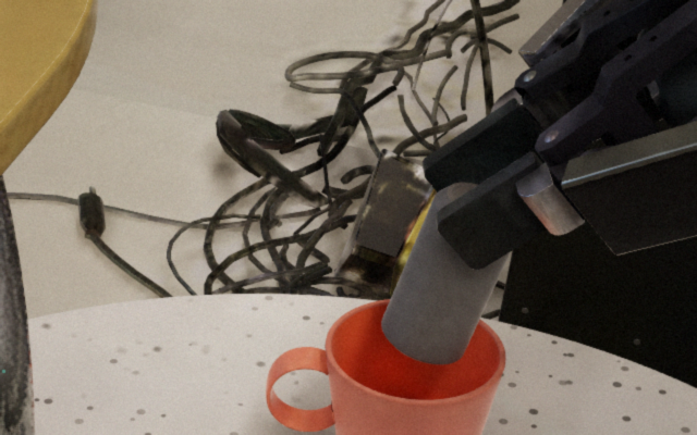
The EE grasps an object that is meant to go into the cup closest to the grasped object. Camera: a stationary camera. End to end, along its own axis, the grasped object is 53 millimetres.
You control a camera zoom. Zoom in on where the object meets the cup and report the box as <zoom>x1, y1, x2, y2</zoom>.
<zoom>240, 105, 570, 435</zoom>
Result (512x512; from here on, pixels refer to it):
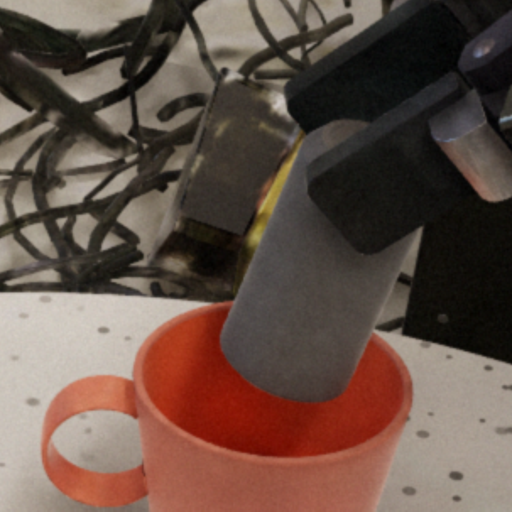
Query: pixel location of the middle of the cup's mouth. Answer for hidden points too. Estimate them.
(273, 377)
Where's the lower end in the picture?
(281, 366)
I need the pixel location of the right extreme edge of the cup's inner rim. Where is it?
(404, 391)
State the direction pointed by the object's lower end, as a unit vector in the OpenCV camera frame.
[-0.33, 0.81, 0.48]
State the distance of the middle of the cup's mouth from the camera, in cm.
62.8 cm
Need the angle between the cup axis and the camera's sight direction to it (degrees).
55°
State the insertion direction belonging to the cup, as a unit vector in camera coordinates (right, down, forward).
[-0.07, 0.85, 0.52]
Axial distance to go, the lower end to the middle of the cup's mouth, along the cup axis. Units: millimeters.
4.2 mm
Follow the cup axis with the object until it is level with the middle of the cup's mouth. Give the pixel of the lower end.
(279, 383)
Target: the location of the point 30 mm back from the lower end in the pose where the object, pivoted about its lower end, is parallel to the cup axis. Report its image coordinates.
(294, 241)
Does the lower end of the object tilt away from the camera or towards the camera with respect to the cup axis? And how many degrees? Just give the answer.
towards, 2°
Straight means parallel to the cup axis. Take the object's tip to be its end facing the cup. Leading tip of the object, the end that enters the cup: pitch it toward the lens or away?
Away
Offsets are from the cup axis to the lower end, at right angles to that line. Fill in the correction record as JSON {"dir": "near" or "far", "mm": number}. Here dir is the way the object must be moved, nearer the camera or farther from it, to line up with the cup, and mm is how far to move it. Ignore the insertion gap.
{"dir": "far", "mm": 1.8}
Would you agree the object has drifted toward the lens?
Yes
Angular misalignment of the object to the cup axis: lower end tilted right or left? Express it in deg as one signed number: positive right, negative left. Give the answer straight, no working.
-15
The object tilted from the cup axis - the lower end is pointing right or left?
left
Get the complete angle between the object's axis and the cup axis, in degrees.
15°
